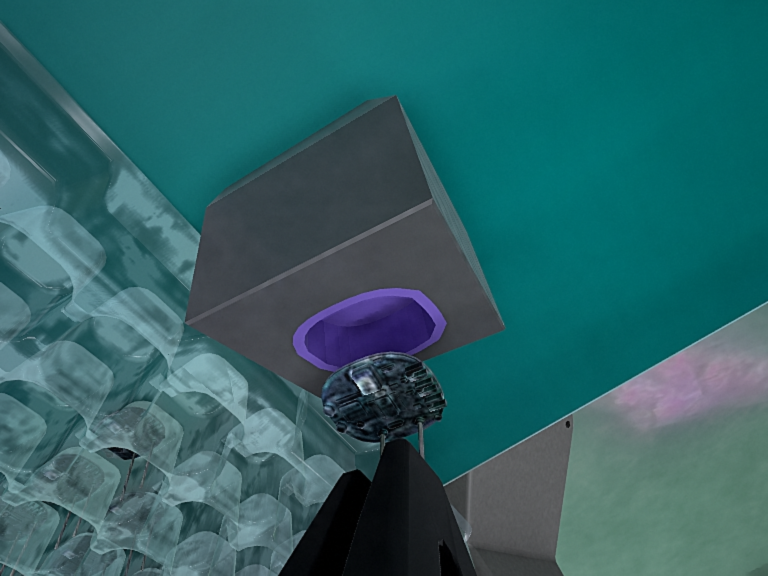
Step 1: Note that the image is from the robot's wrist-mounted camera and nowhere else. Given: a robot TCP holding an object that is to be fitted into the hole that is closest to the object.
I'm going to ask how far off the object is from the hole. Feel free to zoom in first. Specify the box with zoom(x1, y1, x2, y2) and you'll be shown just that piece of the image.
zoom(250, 230, 540, 520)
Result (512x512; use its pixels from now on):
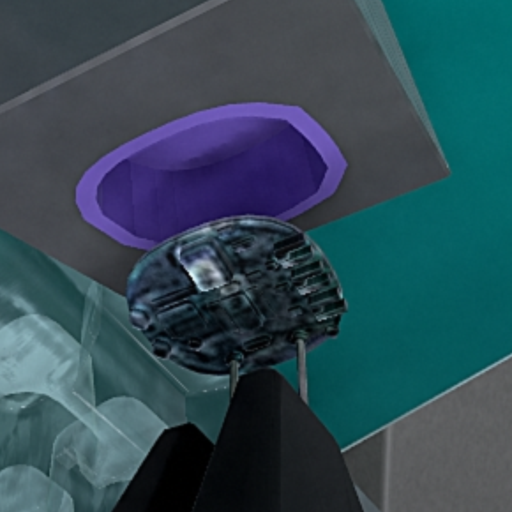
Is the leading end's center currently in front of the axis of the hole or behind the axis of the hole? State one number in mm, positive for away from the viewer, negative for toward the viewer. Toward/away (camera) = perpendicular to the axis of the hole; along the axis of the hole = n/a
-0.3
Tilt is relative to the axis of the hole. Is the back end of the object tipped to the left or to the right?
left
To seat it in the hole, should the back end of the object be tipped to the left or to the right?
right
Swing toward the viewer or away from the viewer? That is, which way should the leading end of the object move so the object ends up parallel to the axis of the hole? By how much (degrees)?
toward, 25°
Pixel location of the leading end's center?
(234, 296)
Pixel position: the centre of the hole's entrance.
(213, 186)
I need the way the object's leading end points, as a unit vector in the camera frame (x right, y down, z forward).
[0.09, -0.45, 0.89]
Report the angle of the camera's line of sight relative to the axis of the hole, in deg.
57°
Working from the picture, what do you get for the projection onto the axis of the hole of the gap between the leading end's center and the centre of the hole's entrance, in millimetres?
15.3 mm
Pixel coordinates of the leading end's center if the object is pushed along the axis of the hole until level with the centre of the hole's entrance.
(216, 184)
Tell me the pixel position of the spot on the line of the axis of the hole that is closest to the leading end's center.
(230, 298)
